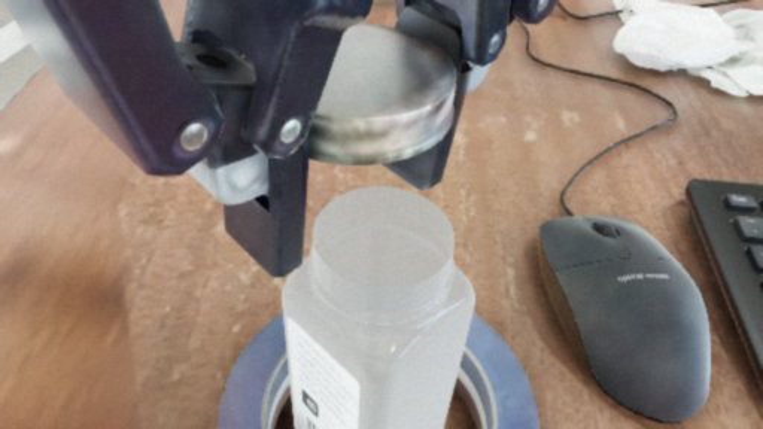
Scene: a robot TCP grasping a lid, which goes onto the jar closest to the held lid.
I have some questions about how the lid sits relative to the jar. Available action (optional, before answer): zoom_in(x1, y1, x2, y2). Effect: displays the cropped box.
zoom_in(160, 29, 560, 429)
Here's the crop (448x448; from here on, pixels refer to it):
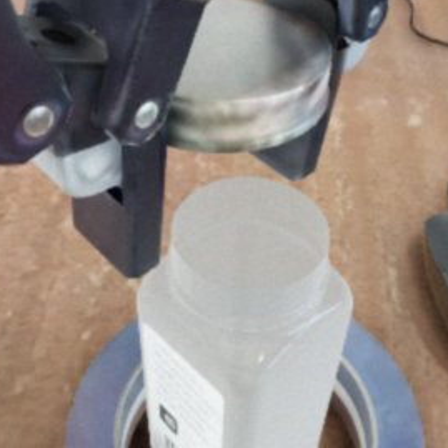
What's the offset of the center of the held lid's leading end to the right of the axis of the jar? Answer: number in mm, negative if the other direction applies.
-8.8
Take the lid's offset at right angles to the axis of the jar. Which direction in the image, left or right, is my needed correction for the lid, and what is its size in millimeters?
Right, 8.8 mm
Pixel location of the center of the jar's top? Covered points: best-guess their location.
(251, 228)
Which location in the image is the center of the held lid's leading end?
(216, 88)
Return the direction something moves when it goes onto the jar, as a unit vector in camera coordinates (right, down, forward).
[-0.05, 0.74, 0.67]
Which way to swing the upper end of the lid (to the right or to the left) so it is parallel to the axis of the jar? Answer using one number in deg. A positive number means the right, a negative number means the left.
0
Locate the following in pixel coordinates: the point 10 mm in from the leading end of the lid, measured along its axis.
(218, 42)
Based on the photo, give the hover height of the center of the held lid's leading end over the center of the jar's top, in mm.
32.2 mm
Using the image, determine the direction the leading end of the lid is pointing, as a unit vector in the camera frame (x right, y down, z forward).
[-0.05, 0.75, 0.66]
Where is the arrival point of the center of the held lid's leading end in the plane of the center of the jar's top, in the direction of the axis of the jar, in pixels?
(214, 205)
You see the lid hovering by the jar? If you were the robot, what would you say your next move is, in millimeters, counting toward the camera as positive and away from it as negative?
+7.1 mm
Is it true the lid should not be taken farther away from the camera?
Yes
